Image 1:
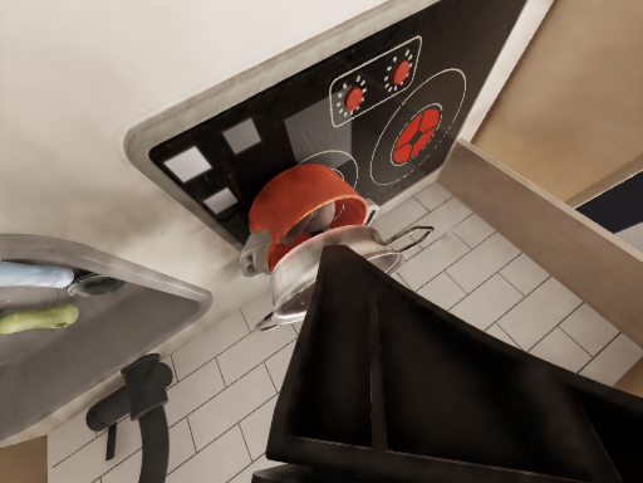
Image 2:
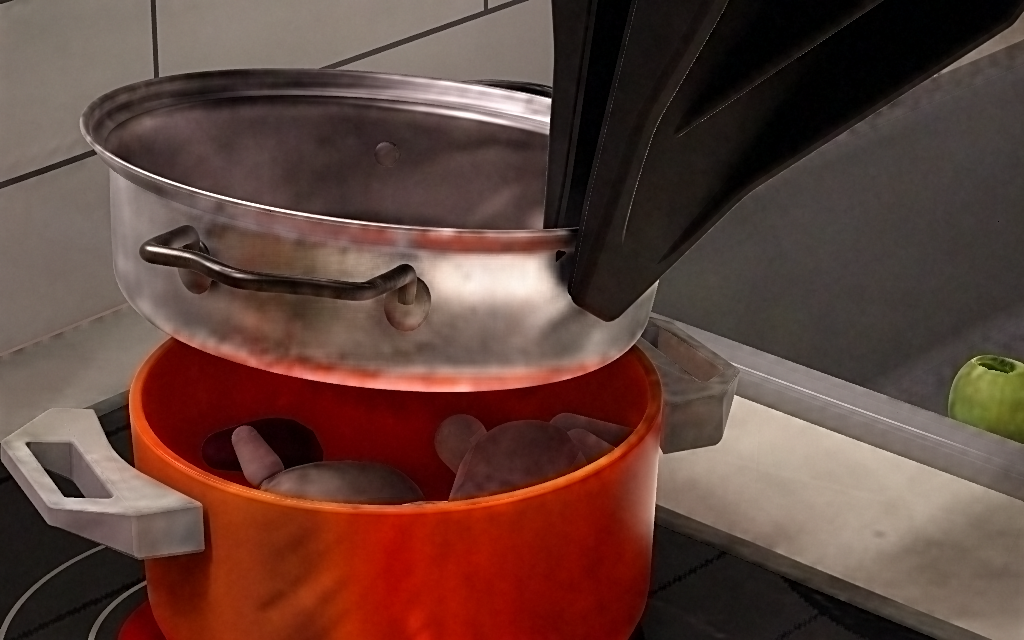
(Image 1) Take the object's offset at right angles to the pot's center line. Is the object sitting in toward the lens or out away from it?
out
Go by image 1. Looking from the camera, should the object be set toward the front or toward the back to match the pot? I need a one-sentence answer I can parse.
It should be set toward the front.
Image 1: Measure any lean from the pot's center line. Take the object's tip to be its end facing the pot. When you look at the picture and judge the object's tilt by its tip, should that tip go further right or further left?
The tip should go further left.
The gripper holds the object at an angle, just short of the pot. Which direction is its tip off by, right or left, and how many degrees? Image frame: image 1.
Right, 9.5 degrees
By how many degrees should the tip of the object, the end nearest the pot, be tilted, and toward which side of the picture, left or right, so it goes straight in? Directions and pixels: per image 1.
9.5° to the left
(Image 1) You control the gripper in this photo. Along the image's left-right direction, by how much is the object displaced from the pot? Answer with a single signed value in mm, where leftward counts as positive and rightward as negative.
+5 mm
